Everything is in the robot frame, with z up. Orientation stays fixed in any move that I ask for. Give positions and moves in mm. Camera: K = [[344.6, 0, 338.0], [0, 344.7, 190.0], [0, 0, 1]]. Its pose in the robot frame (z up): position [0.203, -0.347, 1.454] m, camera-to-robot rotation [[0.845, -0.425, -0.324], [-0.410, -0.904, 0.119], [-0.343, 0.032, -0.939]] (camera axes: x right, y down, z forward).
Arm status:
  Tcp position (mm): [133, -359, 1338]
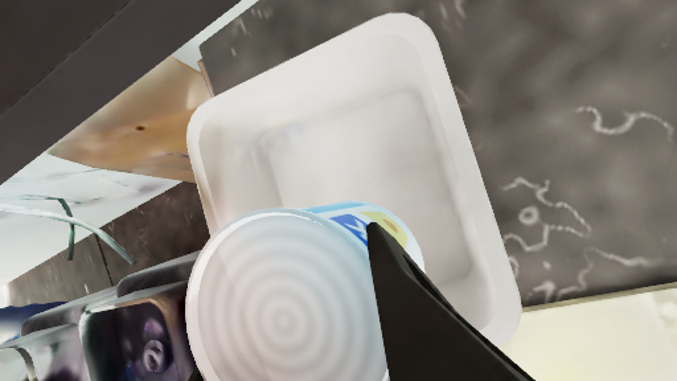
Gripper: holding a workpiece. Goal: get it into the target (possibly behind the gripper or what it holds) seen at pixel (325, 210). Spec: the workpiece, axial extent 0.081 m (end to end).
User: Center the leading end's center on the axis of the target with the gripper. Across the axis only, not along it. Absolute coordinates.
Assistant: [131, -324, 1338]
